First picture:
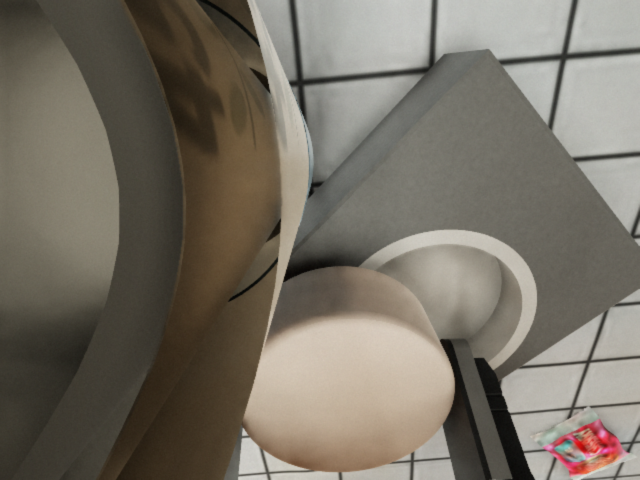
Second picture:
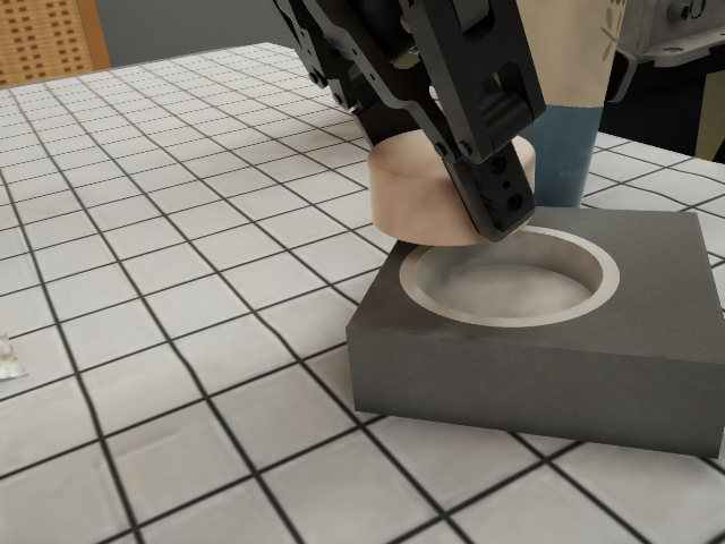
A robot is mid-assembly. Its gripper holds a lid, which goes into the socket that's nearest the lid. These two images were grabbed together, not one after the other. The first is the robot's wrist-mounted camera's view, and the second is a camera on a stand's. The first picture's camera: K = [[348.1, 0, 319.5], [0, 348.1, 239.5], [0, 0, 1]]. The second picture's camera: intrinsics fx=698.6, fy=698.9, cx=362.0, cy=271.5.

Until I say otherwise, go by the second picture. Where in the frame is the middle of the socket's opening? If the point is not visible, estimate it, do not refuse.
[506, 269]
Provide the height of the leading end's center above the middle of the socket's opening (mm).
9.9
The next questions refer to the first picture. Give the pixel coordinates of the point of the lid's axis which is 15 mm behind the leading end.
[342, 377]
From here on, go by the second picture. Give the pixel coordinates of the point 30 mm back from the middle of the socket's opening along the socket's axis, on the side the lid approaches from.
[507, 191]
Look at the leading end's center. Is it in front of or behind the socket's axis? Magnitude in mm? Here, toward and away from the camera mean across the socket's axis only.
30.3 mm behind
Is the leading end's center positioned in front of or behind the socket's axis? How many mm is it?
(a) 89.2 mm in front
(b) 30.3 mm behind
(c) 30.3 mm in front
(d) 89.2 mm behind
b
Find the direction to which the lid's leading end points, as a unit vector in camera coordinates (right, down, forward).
[0.08, 0.88, 0.46]
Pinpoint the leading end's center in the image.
[450, 211]
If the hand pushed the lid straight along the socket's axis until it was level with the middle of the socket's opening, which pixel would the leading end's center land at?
[451, 234]
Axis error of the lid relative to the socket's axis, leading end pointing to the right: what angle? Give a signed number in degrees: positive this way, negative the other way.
-1
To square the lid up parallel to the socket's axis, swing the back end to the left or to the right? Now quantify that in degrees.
1° left
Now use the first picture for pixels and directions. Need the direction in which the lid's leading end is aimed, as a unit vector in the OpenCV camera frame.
[-0.03, -0.43, 0.90]
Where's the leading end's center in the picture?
[338, 344]
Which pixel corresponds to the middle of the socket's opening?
[432, 322]
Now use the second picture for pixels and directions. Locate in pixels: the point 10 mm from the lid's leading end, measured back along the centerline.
[450, 188]
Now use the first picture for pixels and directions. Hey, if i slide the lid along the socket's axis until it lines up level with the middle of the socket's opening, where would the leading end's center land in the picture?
[336, 325]
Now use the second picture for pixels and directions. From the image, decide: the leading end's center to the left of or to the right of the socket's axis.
Left
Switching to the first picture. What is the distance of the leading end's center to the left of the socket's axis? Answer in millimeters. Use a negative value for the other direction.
+35.0
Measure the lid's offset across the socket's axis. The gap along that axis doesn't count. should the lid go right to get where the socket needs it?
yes
